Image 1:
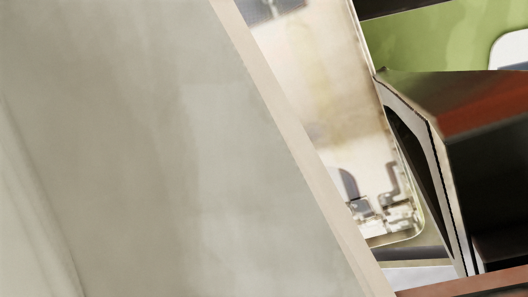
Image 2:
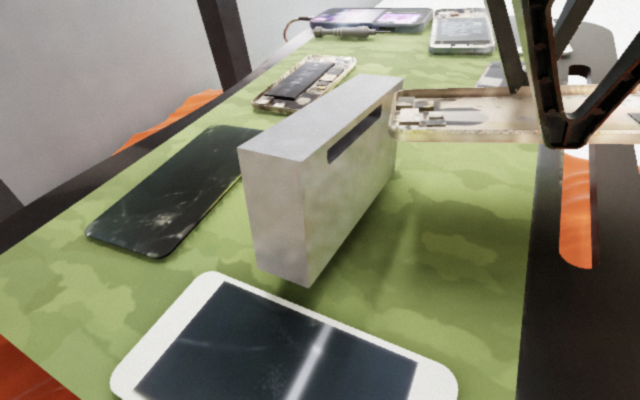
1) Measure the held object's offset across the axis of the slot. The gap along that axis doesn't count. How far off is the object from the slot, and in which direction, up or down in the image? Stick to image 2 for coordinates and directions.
11 mm up
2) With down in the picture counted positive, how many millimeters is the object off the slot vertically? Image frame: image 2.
-11 mm
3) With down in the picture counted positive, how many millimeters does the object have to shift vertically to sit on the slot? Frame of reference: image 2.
11 mm
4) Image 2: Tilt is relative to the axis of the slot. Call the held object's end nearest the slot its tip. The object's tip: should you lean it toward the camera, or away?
away
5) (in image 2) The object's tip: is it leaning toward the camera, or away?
toward
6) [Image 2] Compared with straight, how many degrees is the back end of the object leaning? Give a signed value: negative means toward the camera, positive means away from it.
+13°
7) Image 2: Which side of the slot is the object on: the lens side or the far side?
the far side
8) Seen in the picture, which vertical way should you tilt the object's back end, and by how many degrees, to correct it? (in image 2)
Down, 9°
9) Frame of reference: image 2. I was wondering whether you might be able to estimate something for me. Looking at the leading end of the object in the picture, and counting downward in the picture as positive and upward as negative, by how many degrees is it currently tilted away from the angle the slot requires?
+9°
